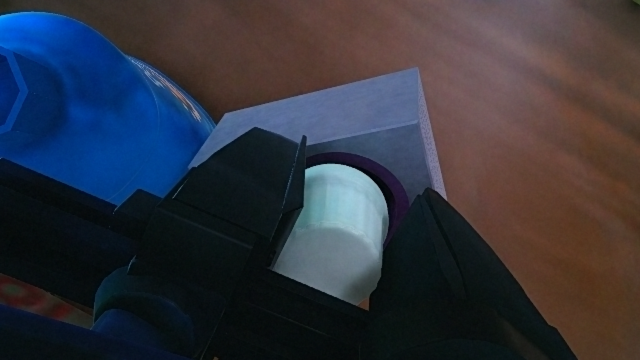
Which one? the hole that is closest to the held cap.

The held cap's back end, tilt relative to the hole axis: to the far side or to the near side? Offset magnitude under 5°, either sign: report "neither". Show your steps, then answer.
Leading end at [332, 212]
20 mm back along its center line: [328, 259]
If it were straight, that would be at [318, 276]
The difference has a component of 16.1 px to the near side
At about 3.41 px/mm, that's 16.1 / 3.41 = 4.7 mm
Its back end leans asin(4.7 / 20) = 14° that way, so its leading end points to the far side
Answer: Near side

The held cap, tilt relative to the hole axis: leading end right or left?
Left

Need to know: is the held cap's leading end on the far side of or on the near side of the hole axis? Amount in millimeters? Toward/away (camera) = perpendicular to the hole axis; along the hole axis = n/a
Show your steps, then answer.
Leading end at [332, 212], hole at [341, 208]
Gap along the axis ≈ 5.2 mm
Pushed straight in, it lands at [335, 199]
Its miss has a component of 8.0 px to the near side
Scale that way ≈ 3.1 px/mm
Offset = 8.0 / 3.1 = 2.6 mm
Answer: 2.6 mm to the near side
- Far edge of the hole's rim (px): [333, 246]
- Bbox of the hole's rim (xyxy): [288, 163, 396, 248]
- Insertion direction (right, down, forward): [0.17, -0.58, 0.80]
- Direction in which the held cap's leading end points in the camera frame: [0.06, -0.40, 0.92]
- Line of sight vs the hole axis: 40°
